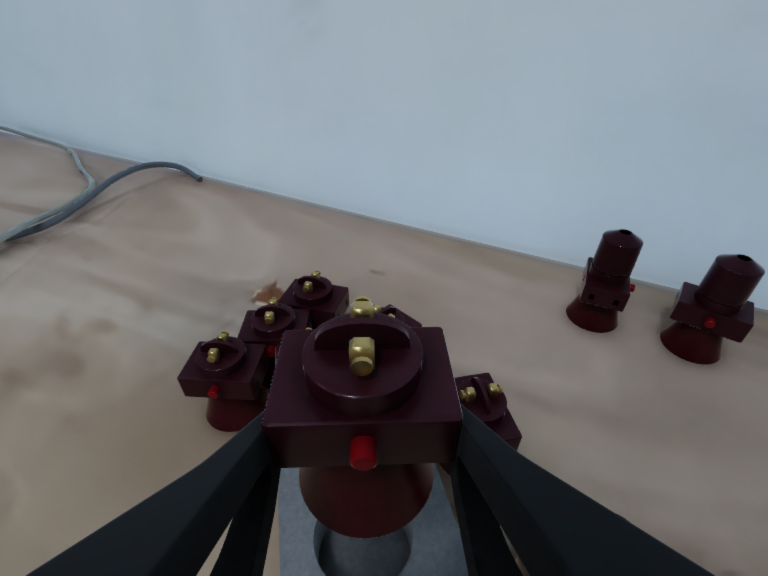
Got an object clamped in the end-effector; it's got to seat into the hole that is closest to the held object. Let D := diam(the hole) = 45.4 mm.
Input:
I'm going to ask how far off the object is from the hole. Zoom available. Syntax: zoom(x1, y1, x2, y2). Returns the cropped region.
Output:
zoom(210, 206, 580, 576)
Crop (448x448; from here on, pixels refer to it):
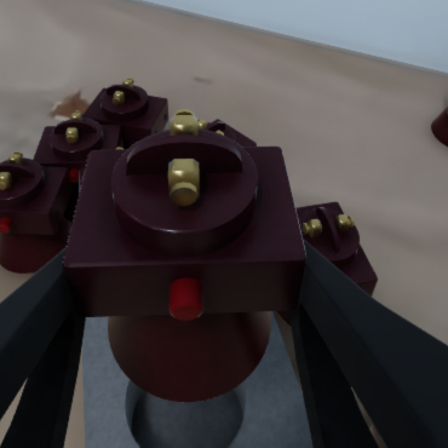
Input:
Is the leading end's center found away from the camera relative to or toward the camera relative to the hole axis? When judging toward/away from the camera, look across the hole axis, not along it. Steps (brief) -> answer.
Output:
Leading end at (189, 316), hole at (185, 395)
Gap along the axis ≈ 73.4 mm
Pushed straight in, it lands at (194, 423)
Its miss has a component of 28.9 px toward the camera
Scale that way ≈ 2.97 px/mm
Offset = 28.9 / 2.97 = 9.7 mm
=> Toward
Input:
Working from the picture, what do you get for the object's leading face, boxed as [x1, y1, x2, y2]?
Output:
[108, 248, 270, 403]
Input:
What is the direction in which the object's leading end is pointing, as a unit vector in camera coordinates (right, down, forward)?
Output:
[-0.01, 0.81, 0.59]
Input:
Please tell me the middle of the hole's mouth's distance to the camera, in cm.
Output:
21.8 cm
